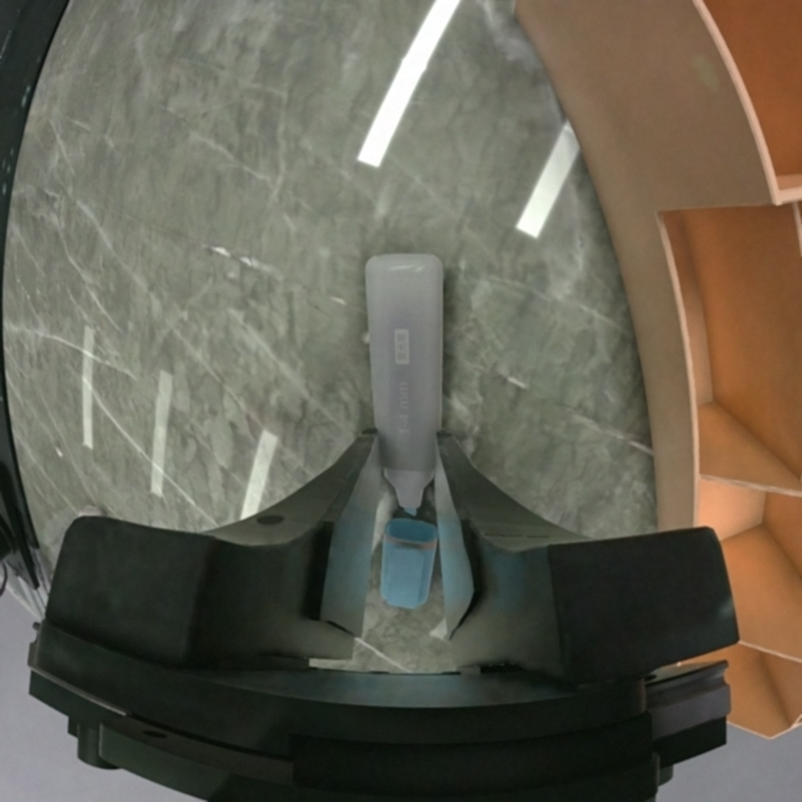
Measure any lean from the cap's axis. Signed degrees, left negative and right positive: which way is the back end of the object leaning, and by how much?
-5°

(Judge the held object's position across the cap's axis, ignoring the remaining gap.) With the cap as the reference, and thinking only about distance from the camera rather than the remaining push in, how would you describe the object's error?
Closer to the camera than the target

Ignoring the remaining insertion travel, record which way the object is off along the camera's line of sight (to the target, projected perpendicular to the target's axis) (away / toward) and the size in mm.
Toward, 2.4 mm

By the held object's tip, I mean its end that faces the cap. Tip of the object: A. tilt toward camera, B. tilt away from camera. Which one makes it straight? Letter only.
A

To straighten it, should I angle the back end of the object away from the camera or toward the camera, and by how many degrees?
Away from the camera, 5 degrees

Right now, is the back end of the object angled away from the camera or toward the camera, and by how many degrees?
Toward the camera, 5 degrees
